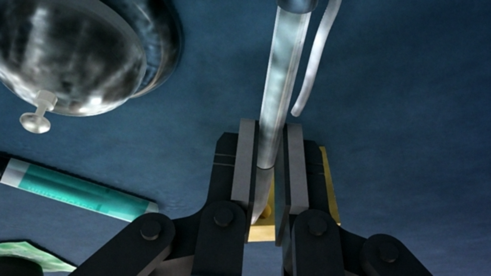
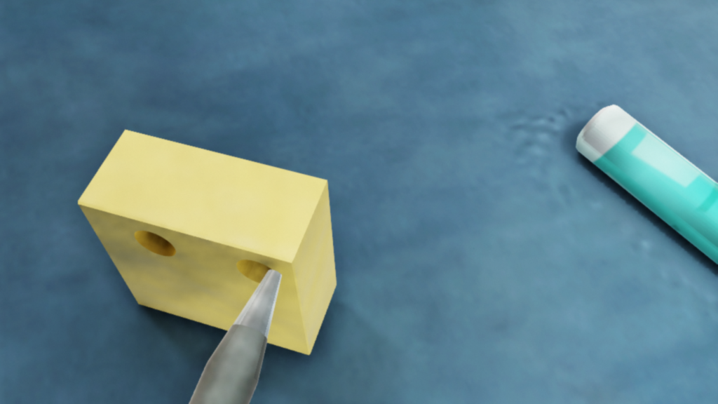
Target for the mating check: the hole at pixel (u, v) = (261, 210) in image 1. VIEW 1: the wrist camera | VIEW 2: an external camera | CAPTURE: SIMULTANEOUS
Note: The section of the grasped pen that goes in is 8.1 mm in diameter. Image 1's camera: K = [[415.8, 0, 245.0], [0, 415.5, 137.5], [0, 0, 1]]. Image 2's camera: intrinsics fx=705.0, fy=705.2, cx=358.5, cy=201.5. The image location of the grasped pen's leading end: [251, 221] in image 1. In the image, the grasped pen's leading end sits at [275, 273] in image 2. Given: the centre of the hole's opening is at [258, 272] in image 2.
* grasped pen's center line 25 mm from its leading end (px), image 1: [256, 197]
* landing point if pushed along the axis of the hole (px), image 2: [279, 262]
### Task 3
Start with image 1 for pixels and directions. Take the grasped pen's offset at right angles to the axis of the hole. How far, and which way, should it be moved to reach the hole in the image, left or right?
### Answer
3.3 mm right
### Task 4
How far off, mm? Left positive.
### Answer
3.3 mm
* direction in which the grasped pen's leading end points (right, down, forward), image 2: [0.30, -0.80, 0.51]
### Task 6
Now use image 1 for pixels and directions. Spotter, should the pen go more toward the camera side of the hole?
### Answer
No
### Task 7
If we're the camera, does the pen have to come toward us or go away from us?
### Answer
away from us
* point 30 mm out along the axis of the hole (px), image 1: [268, 181]
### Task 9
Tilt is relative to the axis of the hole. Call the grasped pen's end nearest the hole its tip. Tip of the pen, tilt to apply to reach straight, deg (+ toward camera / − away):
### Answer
-2°
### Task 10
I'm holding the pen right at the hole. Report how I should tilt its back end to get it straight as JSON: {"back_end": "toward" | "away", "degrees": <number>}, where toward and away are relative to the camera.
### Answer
{"back_end": "toward", "degrees": 2}
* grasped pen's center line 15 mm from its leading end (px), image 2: [245, 343]
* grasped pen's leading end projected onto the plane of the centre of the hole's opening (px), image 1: [251, 223]
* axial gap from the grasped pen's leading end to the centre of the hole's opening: 2.5 mm
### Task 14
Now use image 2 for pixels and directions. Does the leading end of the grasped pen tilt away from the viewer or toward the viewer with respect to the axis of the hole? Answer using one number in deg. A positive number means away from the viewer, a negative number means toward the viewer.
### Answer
-2
